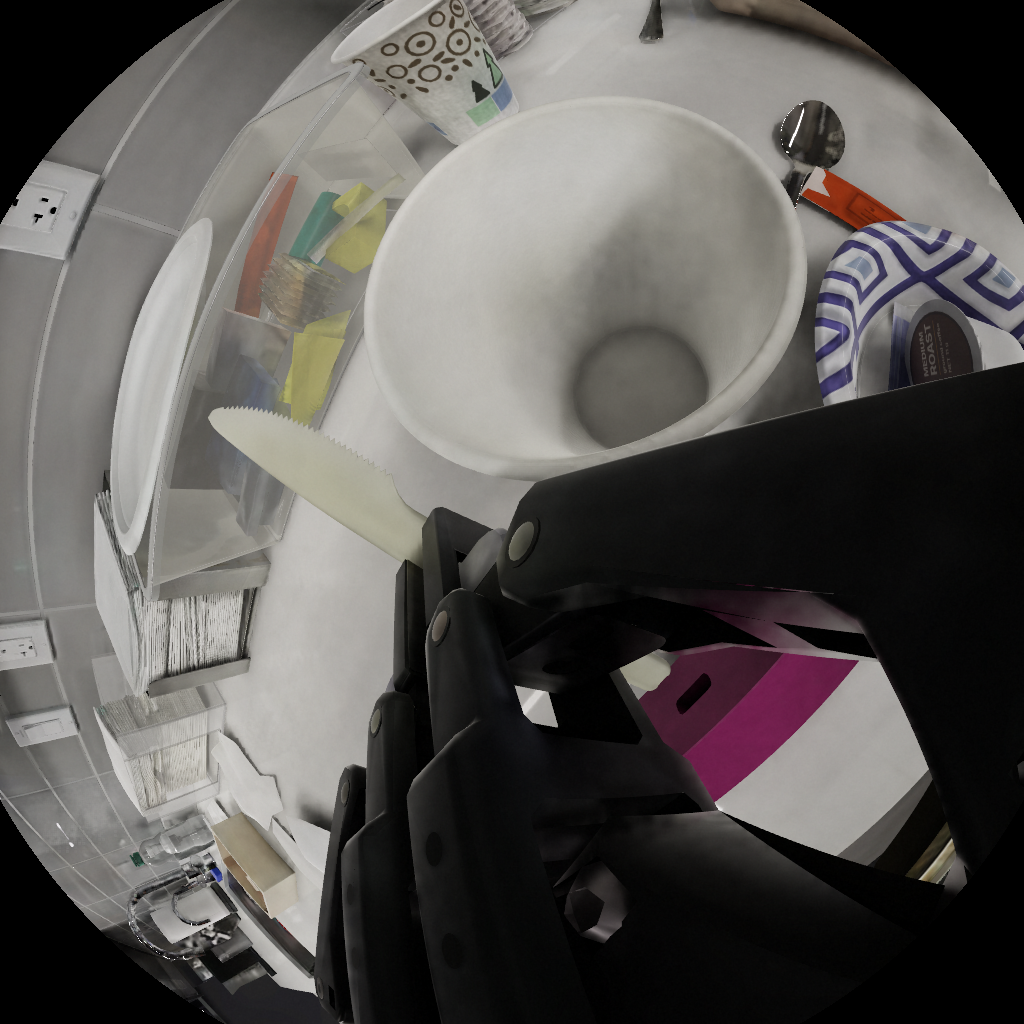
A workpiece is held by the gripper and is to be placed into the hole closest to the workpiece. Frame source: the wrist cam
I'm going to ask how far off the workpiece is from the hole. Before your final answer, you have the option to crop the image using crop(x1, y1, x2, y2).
crop(620, 610, 770, 760)
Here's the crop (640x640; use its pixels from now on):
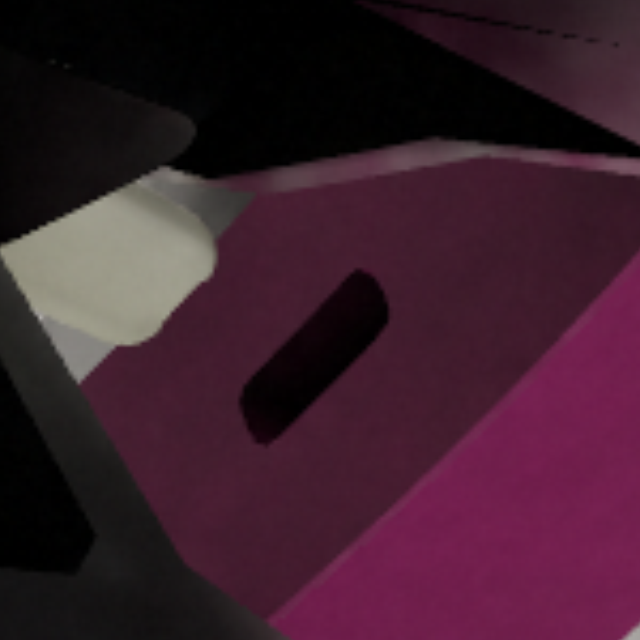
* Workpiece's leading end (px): (178, 294)
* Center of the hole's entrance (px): (313, 358)
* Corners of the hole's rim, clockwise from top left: (364, 258), (398, 316), (258, 456), (233, 395)
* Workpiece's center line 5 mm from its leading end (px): (124, 266)
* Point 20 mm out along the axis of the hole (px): (119, 261)
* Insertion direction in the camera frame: [0.85, 0.52, 0.10]
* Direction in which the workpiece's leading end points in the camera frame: [0.85, 0.52, 0.09]
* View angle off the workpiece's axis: 54.6°
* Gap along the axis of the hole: 17 mm
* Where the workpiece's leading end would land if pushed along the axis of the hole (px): (344, 375)
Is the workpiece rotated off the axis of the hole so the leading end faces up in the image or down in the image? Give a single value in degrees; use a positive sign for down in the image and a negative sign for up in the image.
0.2
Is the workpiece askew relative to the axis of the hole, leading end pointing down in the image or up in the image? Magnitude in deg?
0.2° down
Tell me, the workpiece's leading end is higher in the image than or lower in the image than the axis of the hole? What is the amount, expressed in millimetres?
0 mm
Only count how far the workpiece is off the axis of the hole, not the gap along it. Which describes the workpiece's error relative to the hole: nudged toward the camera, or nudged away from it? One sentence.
It's nudged toward the camera.
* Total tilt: 0.6°
